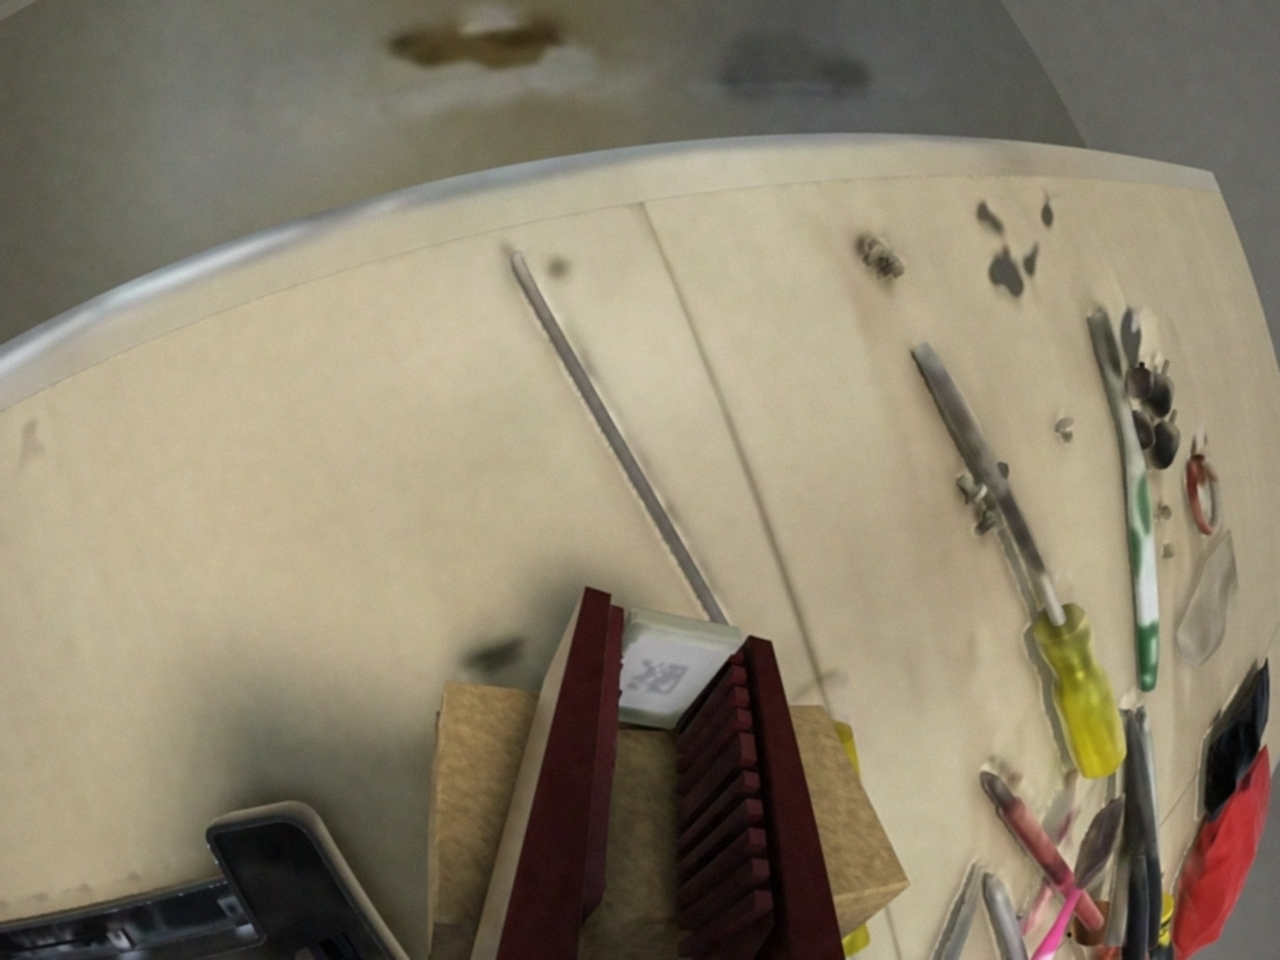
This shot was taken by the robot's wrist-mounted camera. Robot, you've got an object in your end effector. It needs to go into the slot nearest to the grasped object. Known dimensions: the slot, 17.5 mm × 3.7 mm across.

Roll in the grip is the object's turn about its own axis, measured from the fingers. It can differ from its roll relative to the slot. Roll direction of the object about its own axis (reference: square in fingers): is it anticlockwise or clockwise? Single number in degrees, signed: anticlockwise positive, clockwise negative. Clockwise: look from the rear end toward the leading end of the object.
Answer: 6.5
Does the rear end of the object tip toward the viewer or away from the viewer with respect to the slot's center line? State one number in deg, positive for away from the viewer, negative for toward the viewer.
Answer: -8.3
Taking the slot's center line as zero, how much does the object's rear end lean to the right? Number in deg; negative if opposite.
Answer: 7.4
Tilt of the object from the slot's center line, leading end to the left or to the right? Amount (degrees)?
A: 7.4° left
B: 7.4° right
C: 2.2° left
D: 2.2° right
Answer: A
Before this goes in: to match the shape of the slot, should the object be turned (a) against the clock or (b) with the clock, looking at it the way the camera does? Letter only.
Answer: a
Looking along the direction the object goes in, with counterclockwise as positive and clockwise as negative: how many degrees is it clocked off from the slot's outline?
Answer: -4.4°
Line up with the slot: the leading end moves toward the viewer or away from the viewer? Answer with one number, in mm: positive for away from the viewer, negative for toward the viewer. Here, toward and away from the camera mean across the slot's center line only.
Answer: 1
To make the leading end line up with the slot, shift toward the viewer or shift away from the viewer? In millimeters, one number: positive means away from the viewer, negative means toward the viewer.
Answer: 1
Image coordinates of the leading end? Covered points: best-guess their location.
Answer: (626, 716)
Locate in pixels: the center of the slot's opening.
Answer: (623, 721)
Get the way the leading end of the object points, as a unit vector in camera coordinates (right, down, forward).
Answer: [-0.36, 0.75, 0.56]
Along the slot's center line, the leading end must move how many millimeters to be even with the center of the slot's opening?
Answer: 2 mm
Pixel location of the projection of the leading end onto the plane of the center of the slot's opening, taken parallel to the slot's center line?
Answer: (622, 723)
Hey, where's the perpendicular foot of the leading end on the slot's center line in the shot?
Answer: (626, 713)
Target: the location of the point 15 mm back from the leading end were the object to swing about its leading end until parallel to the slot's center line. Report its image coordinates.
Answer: (652, 652)
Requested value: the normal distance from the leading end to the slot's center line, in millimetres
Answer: 1
